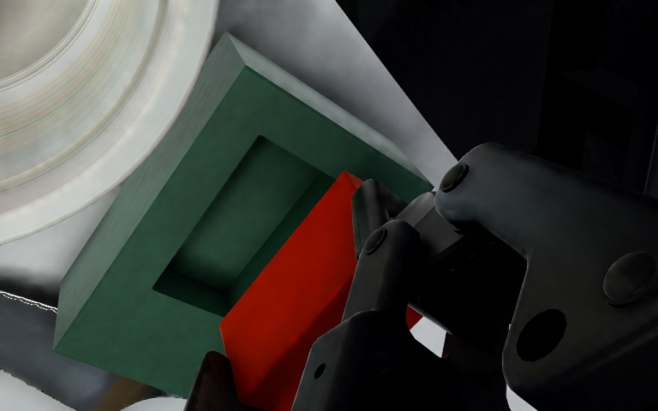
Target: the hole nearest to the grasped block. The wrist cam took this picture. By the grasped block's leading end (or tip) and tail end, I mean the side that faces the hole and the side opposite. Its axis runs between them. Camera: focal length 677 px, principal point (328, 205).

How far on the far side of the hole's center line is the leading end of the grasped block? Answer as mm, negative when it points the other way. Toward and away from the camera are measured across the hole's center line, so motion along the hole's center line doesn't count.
-1.2
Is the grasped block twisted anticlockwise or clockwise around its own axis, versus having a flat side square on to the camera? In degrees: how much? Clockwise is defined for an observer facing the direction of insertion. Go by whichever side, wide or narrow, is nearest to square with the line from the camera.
Anticlockwise, 33 degrees
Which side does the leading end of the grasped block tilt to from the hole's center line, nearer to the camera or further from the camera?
Nearer
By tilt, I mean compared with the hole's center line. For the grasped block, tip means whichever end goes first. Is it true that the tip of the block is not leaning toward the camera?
No
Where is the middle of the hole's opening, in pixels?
(247, 236)
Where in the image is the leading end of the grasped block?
(317, 266)
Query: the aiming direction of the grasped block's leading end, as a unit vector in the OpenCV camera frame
[-0.30, -0.57, 0.77]
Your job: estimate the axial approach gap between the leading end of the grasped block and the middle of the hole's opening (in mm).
31.4 mm
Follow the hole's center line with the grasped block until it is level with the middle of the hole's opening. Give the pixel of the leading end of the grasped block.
(292, 214)
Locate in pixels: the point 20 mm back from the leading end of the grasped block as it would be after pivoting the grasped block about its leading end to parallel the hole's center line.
(337, 308)
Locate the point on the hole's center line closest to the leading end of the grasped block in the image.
(266, 291)
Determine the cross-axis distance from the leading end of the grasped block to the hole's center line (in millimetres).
15.8 mm
